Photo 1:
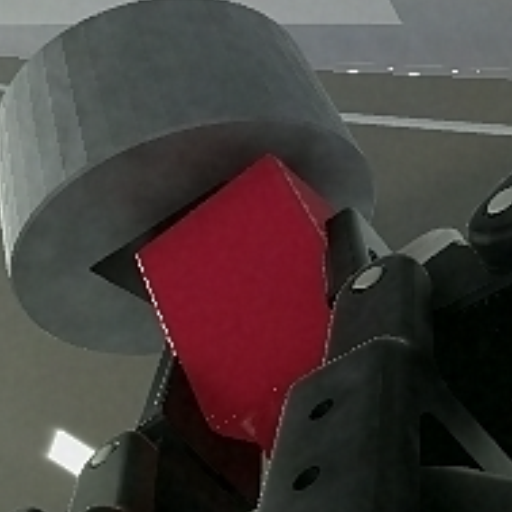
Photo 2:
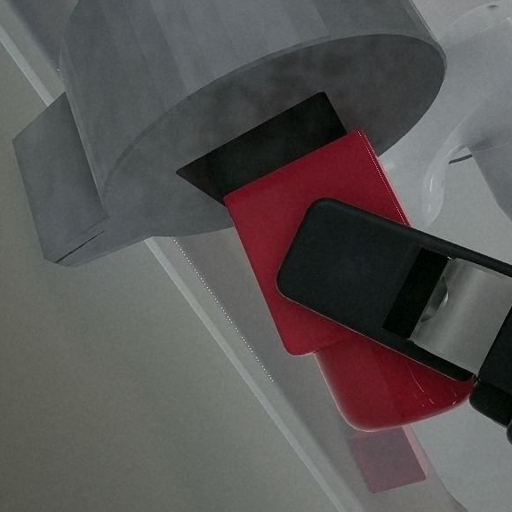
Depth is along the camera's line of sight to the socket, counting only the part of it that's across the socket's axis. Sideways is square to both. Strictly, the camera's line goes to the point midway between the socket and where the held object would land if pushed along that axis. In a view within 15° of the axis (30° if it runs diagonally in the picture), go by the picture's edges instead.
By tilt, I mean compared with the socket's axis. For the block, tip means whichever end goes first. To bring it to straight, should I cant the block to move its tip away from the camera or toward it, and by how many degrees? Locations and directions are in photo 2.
Tip away from the camera, 4°
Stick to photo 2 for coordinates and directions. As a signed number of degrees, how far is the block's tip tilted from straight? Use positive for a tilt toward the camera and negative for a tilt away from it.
+4°
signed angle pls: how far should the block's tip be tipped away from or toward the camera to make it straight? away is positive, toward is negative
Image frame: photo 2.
+4°
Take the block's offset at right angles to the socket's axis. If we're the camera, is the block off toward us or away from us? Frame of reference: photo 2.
away from us
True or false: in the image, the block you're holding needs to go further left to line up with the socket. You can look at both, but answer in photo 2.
True
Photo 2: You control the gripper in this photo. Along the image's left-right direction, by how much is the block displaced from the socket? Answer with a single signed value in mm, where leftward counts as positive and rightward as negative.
-5 mm
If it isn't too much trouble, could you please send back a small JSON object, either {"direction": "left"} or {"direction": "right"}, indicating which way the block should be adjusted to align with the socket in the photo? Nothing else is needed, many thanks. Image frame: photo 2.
{"direction": "left"}
